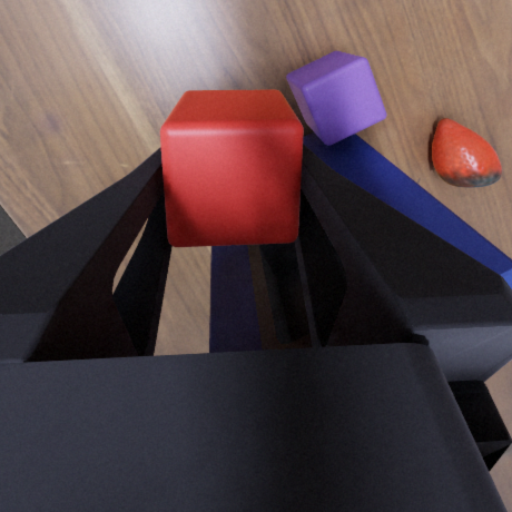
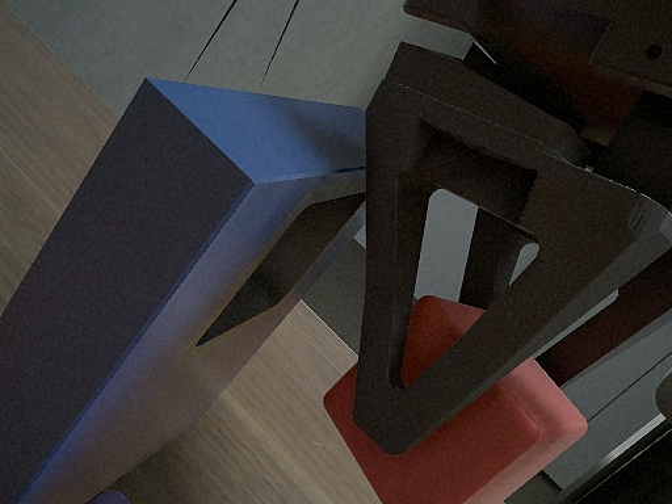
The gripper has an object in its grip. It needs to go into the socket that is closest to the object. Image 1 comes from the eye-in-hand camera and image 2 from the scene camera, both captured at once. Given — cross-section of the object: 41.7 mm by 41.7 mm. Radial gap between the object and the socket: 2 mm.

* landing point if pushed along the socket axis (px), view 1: (271, 275)
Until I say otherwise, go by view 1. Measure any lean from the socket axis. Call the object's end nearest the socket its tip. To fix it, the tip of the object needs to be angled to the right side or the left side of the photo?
It needs to be angled to the right side.
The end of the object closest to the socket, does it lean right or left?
It leans left.
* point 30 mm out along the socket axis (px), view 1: (289, 203)
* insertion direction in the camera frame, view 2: [-0.71, -0.68, 0.16]
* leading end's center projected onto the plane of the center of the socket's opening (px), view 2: (313, 258)
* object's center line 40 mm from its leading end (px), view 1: (232, 107)
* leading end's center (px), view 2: (408, 350)
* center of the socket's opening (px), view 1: (317, 260)
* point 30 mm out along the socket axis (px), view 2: (375, 347)
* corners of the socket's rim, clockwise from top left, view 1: (258, 242), (343, 201), (404, 287), (278, 348)
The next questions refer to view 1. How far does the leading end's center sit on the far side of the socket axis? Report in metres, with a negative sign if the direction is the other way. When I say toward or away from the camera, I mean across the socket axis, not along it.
0.0061
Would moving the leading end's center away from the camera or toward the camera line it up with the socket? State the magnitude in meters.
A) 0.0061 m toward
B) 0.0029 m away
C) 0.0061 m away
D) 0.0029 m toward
A
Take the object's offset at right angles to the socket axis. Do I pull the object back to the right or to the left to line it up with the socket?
right
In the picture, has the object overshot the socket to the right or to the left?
It has overshot to the left.
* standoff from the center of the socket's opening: 0.0367 m
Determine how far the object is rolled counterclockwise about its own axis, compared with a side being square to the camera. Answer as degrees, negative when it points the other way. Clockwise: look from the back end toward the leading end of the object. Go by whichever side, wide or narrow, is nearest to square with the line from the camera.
-0.3
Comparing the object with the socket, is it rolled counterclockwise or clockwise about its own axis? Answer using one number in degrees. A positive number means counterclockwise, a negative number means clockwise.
-3.6
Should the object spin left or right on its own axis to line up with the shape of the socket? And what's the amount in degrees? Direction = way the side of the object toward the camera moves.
right, 3.6°
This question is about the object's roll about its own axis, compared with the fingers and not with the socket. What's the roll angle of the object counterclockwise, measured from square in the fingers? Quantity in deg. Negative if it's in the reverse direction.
0.4
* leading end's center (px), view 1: (233, 207)
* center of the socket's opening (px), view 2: (289, 263)
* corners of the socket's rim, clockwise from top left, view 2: (305, 205), (374, 189), (278, 303), (191, 350)
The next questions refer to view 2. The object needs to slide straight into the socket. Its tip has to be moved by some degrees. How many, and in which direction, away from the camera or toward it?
22.9 degrees, toward the camera.
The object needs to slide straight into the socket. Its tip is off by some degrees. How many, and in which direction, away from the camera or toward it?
22.9 degrees, away from the camera.
